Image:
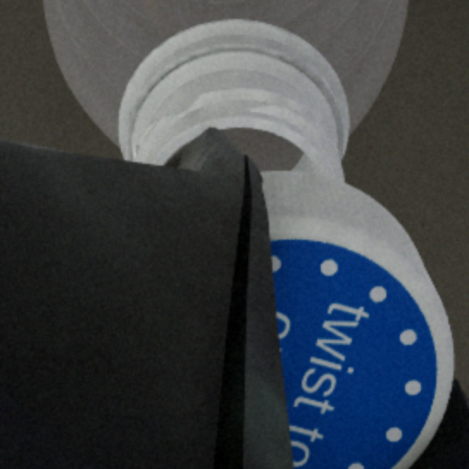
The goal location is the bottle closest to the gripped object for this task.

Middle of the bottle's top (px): (238, 206)
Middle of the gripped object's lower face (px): (279, 315)
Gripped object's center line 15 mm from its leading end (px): (289, 377)
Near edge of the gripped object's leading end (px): (266, 170)
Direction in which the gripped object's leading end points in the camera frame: [0.00, -0.35, 0.94]
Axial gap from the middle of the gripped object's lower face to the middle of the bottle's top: 28.7 mm
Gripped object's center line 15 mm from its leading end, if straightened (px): (292, 415)
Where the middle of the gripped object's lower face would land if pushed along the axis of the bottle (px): (262, 174)
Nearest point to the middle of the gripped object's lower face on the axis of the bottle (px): (249, 351)
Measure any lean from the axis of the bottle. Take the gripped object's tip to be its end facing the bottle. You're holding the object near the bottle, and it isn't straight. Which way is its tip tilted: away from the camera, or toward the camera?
away
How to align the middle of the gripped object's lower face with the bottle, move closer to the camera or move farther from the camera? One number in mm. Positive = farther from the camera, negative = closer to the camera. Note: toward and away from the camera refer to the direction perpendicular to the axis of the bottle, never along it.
4.3
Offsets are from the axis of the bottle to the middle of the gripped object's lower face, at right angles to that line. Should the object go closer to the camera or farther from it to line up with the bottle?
Farther
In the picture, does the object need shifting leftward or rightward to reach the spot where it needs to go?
It needs shifting leftward.
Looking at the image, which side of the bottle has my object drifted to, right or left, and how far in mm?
Right, 3.5 mm
